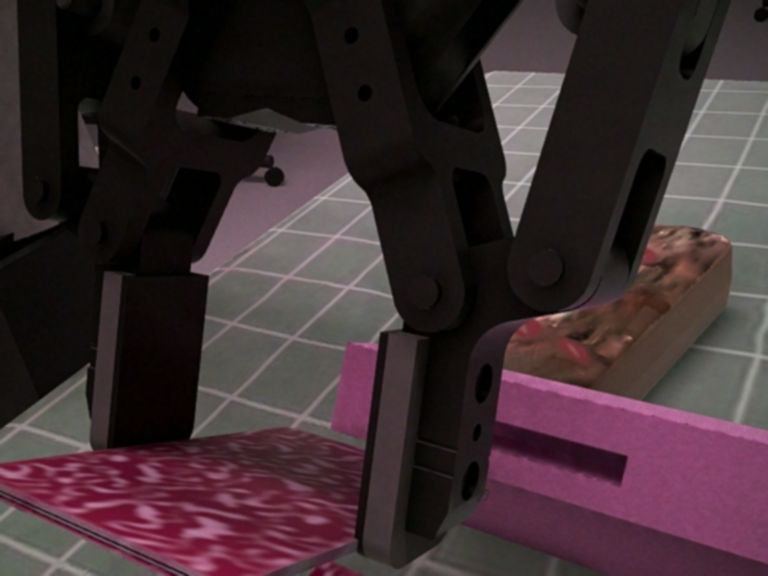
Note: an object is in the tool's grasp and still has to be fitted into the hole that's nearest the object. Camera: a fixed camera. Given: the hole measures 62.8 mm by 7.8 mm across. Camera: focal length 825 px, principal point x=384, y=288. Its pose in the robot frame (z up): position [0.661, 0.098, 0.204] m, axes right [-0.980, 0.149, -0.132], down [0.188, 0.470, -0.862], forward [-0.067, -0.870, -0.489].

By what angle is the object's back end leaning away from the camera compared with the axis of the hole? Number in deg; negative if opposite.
0
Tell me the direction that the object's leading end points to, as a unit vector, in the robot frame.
[-0.53, -0.64, -0.55]
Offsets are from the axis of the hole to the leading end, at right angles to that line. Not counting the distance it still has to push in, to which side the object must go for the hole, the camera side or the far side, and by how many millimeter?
To the camera side, 17.4 mm.
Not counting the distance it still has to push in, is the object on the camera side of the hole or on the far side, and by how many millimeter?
On the far side, 17.4 mm.
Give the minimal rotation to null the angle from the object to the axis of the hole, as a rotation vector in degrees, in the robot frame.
[1, 0, -1]
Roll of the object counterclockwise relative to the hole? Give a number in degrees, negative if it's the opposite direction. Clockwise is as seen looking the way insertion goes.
0
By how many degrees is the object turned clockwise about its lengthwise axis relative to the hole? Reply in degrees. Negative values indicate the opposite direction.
0
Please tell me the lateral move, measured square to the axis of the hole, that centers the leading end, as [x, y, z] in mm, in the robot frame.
[-14.7, 7.4, 5.8]
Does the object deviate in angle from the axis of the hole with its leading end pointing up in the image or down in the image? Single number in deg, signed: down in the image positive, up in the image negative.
-1
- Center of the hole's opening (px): x=504, y=438
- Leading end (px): x=383, y=459
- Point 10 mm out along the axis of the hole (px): x=488, y=441
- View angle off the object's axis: 31 deg
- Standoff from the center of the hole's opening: 32.4 mm
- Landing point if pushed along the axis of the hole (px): x=444, y=448
